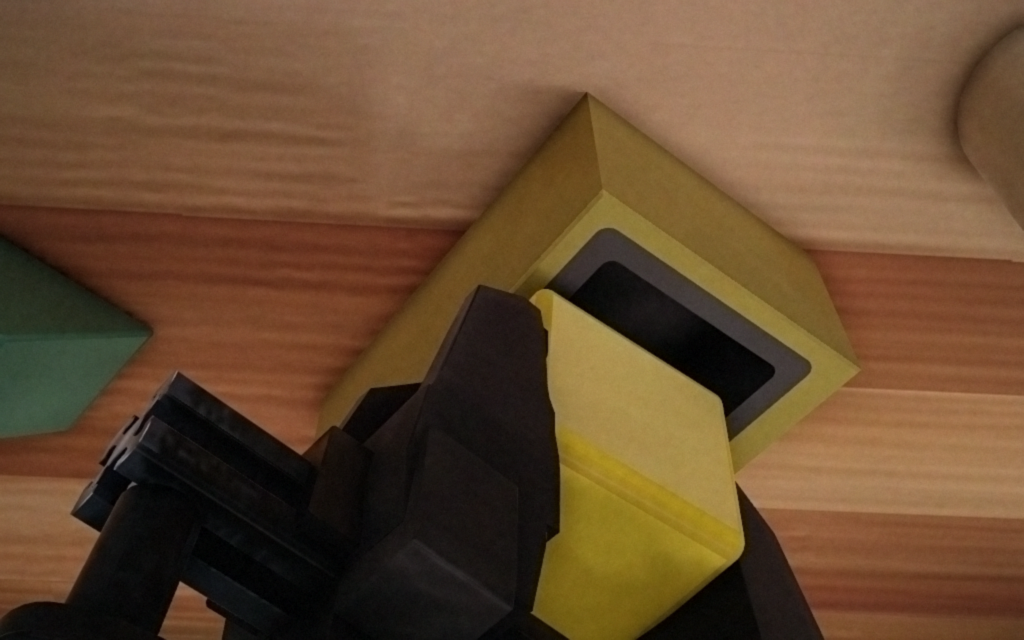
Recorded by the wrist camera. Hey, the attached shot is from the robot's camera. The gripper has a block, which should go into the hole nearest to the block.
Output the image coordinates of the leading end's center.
(571, 406)
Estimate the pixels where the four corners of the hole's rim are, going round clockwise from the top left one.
(609, 256), (780, 370), (637, 494), (471, 399)
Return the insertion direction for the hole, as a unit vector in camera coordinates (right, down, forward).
[-0.01, -0.59, 0.81]
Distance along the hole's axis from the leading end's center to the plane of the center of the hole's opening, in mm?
4 mm
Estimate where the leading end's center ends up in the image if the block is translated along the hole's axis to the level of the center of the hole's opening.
(570, 386)
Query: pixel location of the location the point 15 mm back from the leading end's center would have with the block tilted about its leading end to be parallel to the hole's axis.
(578, 484)
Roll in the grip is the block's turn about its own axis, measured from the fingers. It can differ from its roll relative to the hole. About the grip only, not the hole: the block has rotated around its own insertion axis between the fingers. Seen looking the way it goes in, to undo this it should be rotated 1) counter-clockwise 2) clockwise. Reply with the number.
2
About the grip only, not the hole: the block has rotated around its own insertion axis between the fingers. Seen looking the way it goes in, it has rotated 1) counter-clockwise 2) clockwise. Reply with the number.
1
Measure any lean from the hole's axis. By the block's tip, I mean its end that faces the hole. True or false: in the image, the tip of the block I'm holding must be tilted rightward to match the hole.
False
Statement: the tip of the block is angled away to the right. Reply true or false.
true
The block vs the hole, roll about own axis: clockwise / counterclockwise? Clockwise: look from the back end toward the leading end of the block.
counterclockwise
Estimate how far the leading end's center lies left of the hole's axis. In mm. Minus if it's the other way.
7
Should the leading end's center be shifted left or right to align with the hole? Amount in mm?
right, 7 mm
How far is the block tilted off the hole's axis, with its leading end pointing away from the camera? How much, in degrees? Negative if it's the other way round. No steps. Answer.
3
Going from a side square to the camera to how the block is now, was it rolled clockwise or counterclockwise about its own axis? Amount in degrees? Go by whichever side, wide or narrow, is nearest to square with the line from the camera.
clockwise, 35°
